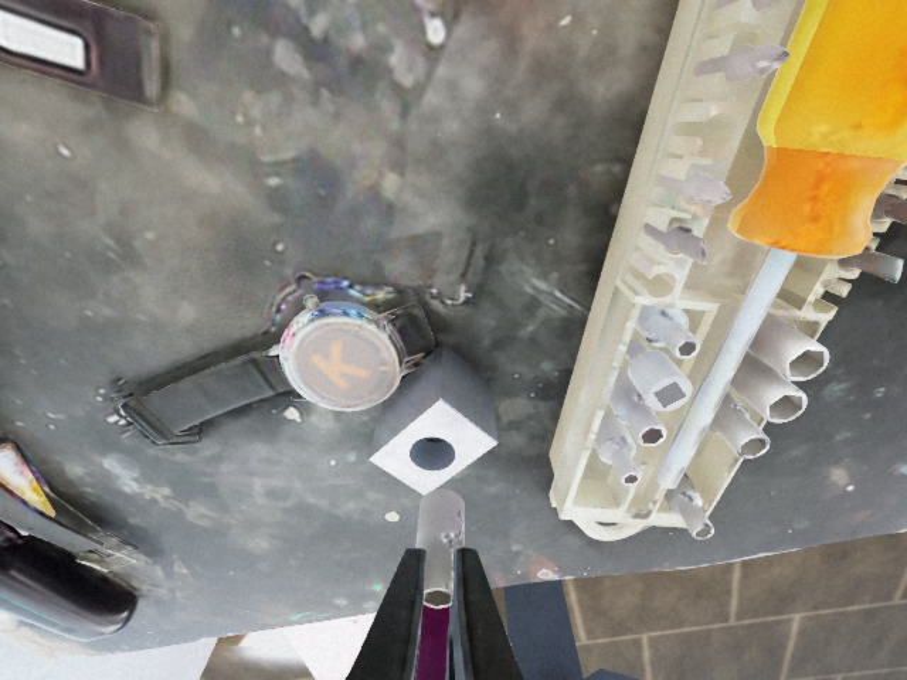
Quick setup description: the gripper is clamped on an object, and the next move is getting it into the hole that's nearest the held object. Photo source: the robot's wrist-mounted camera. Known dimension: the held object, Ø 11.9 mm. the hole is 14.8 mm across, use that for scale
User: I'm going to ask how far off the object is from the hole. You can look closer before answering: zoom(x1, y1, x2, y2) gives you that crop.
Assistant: zoom(300, 330, 600, 630)
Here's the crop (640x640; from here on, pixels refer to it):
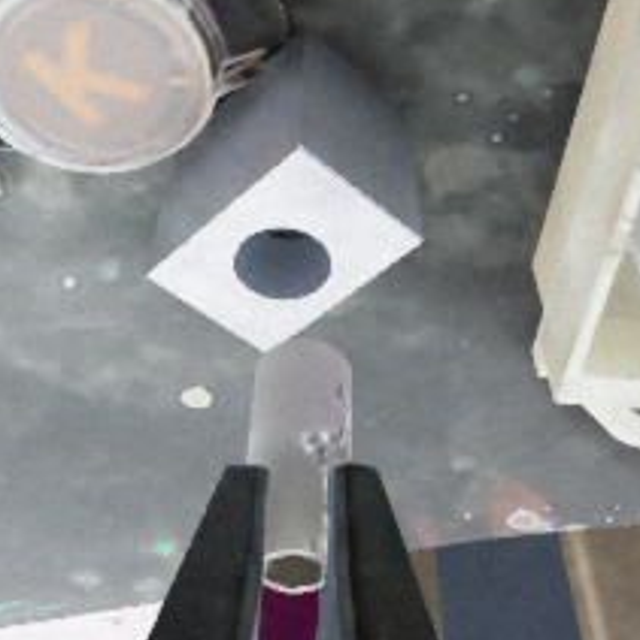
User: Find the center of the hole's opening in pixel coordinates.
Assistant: (282, 264)
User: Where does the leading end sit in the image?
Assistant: (303, 368)
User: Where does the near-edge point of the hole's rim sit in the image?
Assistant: (284, 227)
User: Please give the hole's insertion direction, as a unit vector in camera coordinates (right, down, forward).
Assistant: [0.01, -0.48, 0.87]
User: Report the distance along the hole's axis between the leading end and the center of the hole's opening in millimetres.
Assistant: 20 mm
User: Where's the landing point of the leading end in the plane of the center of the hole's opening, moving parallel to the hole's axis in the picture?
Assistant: (308, 256)
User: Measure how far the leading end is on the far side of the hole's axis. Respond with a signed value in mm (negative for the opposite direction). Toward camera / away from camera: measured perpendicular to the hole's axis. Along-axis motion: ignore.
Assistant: -2
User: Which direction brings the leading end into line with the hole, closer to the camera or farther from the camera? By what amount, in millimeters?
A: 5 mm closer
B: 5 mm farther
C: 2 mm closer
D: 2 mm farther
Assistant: D
